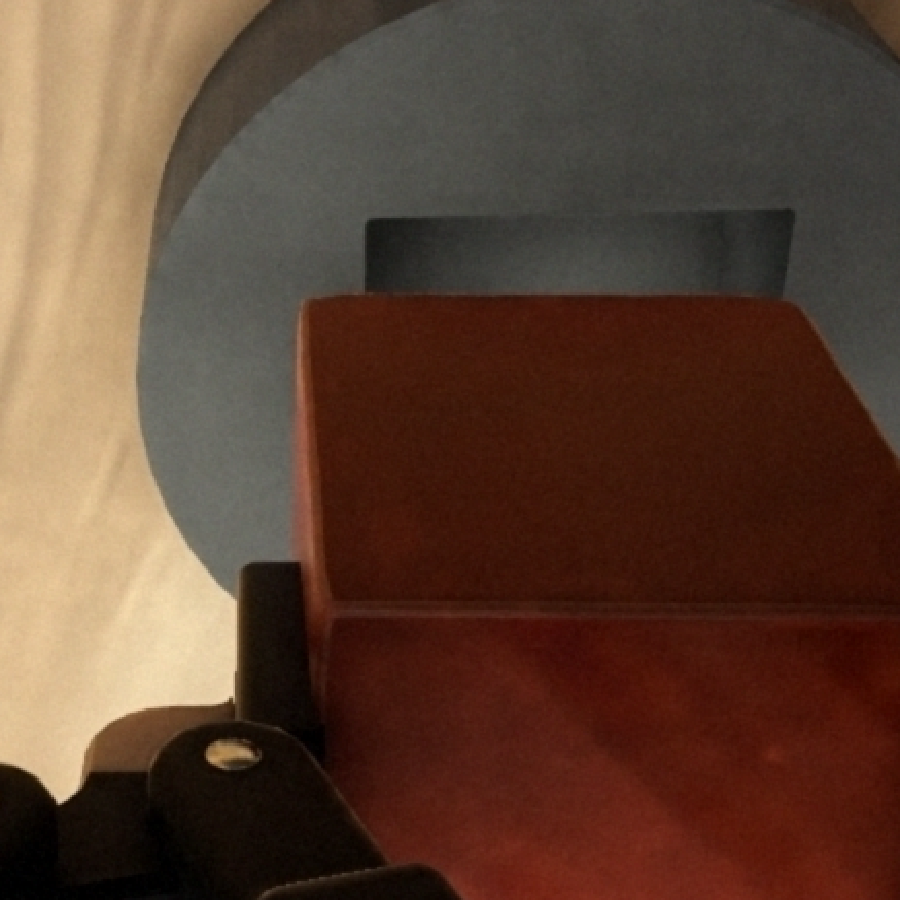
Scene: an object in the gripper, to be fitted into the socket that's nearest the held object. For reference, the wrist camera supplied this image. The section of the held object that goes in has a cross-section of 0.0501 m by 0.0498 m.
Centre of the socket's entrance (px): (564, 394)
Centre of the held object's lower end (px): (524, 496)
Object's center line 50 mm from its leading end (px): (610, 844)
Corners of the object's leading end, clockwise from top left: (297, 289), (800, 289), (722, 675), (289, 672)
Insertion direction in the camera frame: [0.04, -0.55, 0.83]
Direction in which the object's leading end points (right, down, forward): [0.03, -0.53, 0.85]
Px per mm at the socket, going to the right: 8.1
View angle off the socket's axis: 34 degrees
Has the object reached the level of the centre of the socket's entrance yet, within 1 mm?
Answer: No
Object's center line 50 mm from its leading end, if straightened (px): (603, 854)
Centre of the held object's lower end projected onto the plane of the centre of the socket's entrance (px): (488, 335)
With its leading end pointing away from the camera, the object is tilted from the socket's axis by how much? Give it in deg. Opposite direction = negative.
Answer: 1
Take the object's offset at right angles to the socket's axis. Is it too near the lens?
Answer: Yes
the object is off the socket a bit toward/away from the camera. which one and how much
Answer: toward, 11.3 mm
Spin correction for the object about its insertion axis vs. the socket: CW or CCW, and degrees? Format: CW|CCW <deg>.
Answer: CCW 2
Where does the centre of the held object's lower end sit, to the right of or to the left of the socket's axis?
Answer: Left
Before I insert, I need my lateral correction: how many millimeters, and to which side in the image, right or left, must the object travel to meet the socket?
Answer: 7.2 mm, right
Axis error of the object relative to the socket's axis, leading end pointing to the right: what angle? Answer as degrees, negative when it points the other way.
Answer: -1
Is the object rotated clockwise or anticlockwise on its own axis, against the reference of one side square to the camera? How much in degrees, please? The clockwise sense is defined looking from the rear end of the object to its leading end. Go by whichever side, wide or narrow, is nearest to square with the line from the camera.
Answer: Clockwise, 16 degrees
